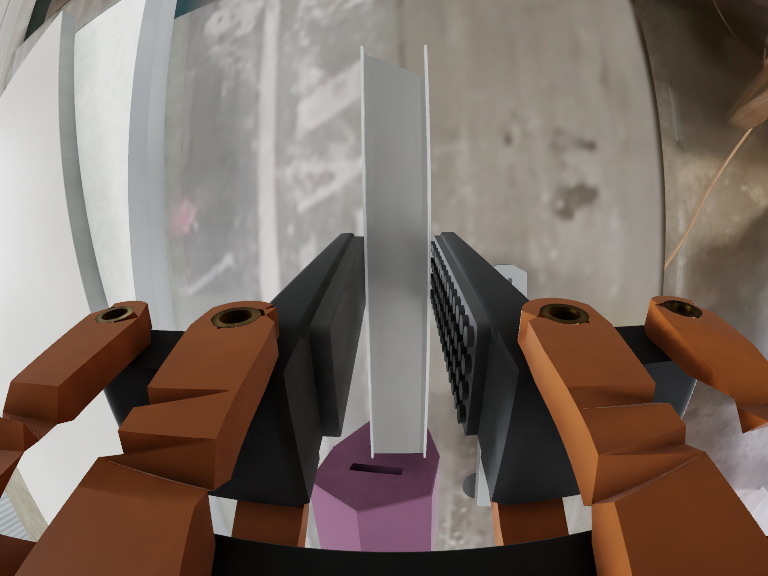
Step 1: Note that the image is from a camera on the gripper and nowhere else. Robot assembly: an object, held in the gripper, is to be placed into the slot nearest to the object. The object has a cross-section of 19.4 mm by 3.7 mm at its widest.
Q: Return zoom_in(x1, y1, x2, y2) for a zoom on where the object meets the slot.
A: zoom_in(270, 220, 590, 540)
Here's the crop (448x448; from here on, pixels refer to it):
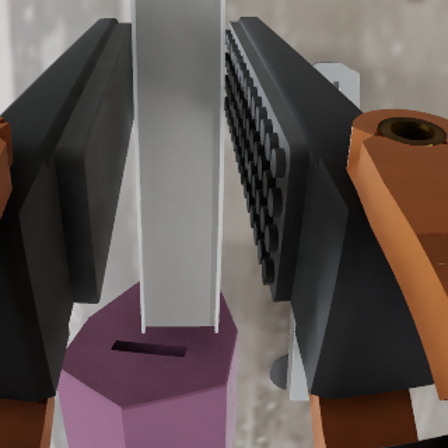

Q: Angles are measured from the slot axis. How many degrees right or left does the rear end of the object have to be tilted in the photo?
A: 1.6° left.

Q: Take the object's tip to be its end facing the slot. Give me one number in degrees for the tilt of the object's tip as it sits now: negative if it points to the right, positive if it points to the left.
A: +1.6°

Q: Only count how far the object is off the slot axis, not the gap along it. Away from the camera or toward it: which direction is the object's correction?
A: Away from the camera.

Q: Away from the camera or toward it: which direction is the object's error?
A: Toward the camera.

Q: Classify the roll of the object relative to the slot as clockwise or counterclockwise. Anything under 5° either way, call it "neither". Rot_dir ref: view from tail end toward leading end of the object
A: Counterclockwise

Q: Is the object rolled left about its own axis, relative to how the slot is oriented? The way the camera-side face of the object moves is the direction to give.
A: No

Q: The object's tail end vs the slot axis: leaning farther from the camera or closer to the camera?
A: Closer

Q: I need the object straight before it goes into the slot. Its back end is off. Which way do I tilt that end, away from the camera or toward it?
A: Away from the camera.

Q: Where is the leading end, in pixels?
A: (180, 329)

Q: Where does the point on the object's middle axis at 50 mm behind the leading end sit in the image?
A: (179, 147)

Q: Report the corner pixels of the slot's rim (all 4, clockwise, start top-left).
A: (116, 340), (187, 346), (184, 357), (110, 349)

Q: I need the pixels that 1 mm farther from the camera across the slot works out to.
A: 2.0

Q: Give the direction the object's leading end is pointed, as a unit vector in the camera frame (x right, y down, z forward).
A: [0.02, 0.97, 0.23]

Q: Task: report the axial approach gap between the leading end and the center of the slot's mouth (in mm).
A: 10.1 mm

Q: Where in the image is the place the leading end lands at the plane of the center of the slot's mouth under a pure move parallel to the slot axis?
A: (181, 359)

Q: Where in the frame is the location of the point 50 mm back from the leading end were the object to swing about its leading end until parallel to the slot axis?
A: (171, 141)
